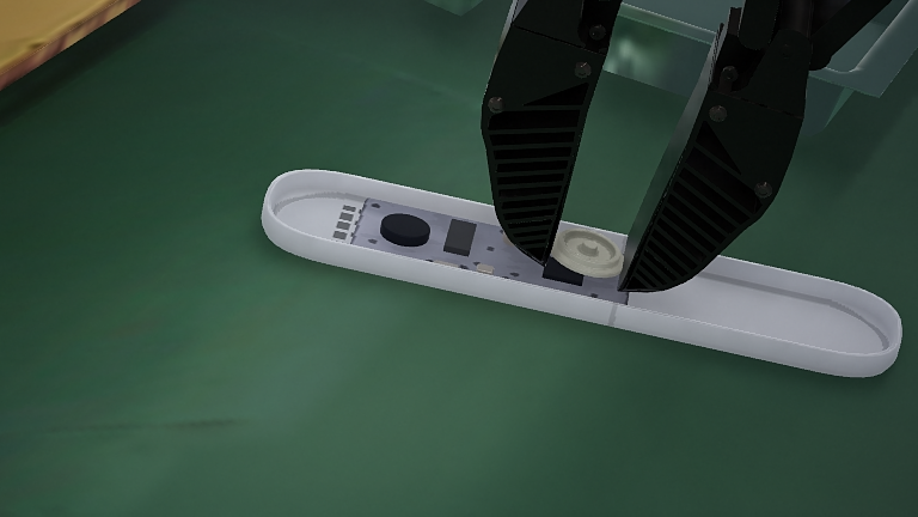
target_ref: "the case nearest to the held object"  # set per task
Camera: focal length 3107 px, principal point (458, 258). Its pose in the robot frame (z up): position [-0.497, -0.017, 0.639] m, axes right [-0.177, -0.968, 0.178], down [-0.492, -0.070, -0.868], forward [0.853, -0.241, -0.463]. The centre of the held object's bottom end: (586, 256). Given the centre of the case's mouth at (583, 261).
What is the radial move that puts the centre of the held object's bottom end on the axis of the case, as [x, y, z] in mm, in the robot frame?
[2.0, -0.4, 0.0]

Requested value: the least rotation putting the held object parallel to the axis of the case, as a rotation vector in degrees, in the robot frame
[-5, 3, 0]

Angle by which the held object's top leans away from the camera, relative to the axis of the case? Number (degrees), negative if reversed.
-1.2

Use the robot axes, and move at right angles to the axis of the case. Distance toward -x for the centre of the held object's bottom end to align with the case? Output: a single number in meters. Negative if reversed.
-0.0020

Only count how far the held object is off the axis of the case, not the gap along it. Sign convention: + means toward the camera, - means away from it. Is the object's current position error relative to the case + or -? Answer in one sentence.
The error is +.

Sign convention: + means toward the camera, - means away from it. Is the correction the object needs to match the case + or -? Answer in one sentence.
The correction is -.

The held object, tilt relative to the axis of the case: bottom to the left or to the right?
Left

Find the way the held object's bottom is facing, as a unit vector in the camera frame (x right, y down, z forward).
[-0.27, 0.83, 0.48]

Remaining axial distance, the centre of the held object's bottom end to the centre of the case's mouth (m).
0.0026 m

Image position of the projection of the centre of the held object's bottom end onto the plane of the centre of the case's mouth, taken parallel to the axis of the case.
(584, 265)

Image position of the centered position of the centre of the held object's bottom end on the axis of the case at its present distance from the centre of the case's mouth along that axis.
(586, 252)
